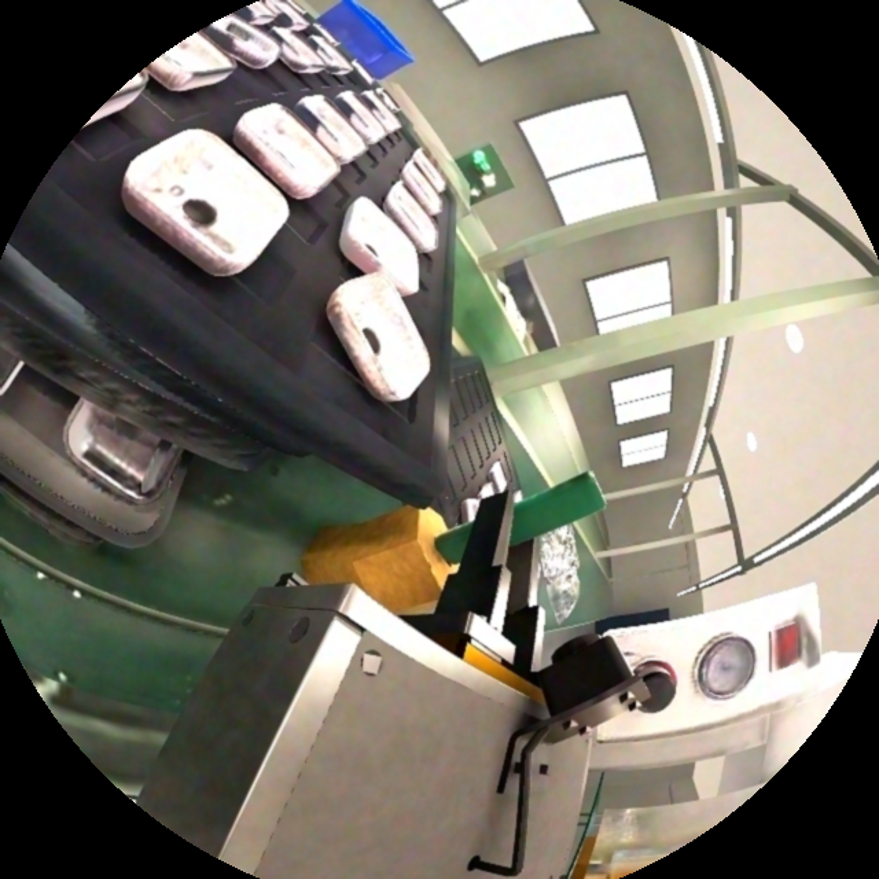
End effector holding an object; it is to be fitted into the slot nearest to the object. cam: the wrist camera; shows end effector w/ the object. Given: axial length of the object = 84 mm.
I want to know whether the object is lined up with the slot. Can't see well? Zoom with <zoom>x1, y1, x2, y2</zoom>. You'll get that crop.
<zoom>410, 450, 610, 650</zoom>
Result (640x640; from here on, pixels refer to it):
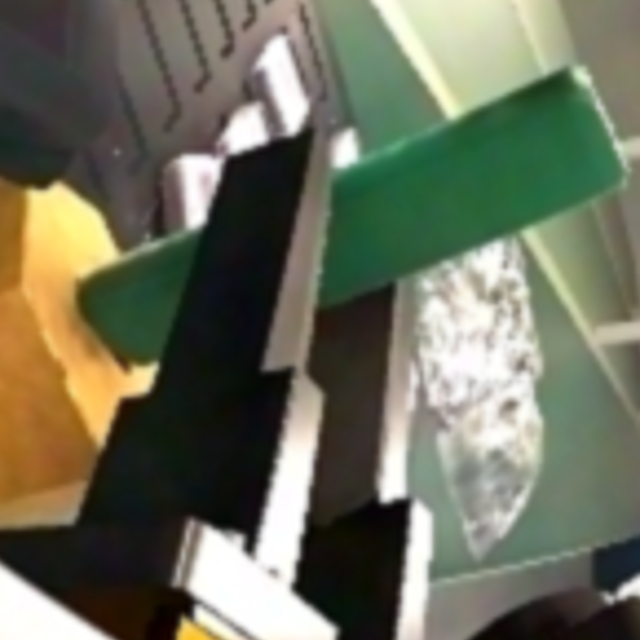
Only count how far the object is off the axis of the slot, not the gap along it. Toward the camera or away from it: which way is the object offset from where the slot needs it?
Toward
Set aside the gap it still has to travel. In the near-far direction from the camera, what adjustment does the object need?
Move it farther from the camera.
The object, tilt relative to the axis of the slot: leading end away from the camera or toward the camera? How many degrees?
13.9 degrees away
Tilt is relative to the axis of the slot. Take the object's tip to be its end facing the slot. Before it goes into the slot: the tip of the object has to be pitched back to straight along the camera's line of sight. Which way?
Toward the lens
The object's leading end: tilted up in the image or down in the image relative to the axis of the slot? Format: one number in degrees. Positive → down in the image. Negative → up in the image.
-1.3
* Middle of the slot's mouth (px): (105, 325)
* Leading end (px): (108, 321)
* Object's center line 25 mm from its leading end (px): (242, 274)
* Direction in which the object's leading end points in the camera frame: [-0.81, 0.43, 0.40]
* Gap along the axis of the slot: 4 mm
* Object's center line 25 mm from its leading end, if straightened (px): (251, 266)
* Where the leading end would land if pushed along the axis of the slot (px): (85, 329)
